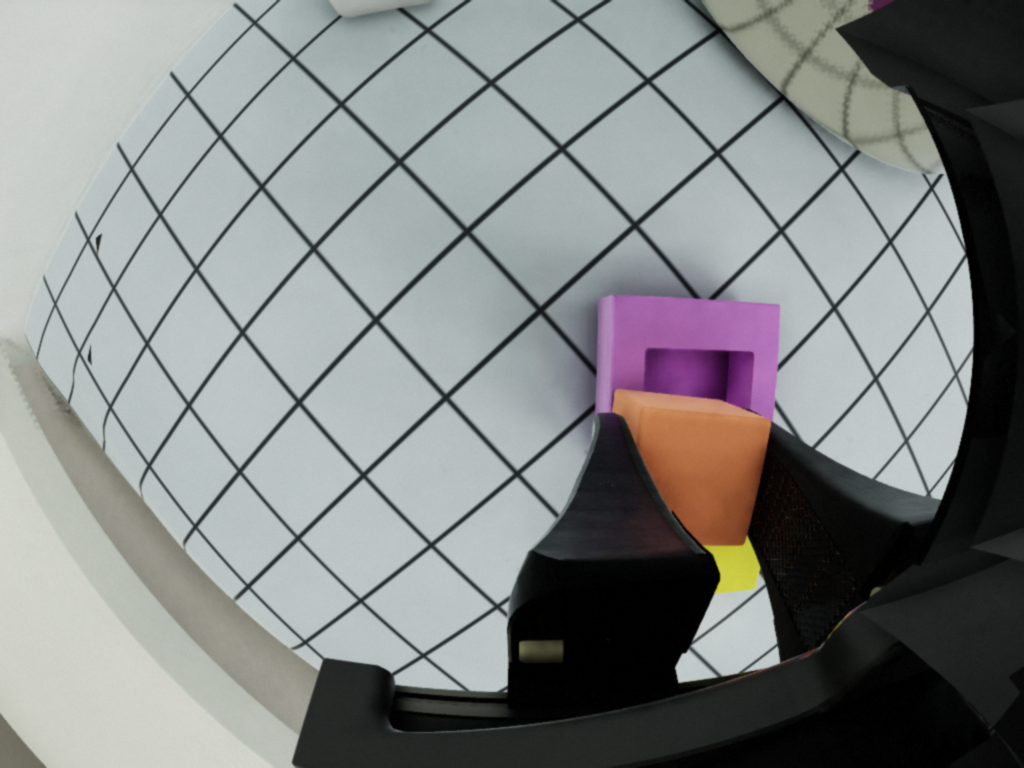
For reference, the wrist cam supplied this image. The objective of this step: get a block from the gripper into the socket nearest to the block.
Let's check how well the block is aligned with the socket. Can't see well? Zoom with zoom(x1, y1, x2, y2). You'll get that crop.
zoom(540, 240, 890, 590)
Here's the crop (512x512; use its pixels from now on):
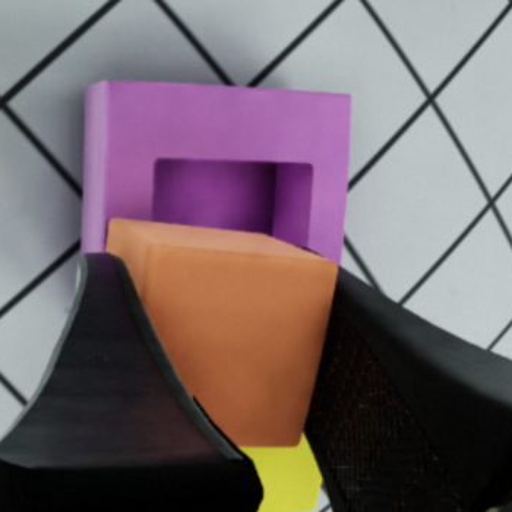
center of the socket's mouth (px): (232, 244)
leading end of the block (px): (178, 305)
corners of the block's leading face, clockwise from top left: (108, 216), (265, 233), (238, 385), (86, 375)
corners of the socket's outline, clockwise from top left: (154, 157), (313, 163), (299, 323), (144, 326)
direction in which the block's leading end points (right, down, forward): [0.03, -0.11, 0.99]
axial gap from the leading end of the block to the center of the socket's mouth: 1.0 mm
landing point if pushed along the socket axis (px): (176, 304)

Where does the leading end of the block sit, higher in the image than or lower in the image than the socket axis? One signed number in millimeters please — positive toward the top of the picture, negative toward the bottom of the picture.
-12.6

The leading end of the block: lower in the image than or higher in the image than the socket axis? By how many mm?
lower, 12.6 mm

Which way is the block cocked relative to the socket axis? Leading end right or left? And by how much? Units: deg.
left, 1 deg

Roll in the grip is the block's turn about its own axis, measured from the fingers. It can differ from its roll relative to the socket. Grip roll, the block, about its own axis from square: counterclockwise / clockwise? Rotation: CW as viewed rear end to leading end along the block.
clockwise

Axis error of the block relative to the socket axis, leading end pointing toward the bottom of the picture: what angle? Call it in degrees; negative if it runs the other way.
1

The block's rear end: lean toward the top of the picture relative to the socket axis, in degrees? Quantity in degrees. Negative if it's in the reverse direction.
1

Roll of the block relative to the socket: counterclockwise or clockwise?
clockwise

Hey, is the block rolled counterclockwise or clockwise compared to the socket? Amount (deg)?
clockwise, 5 deg
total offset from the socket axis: 17.0 mm
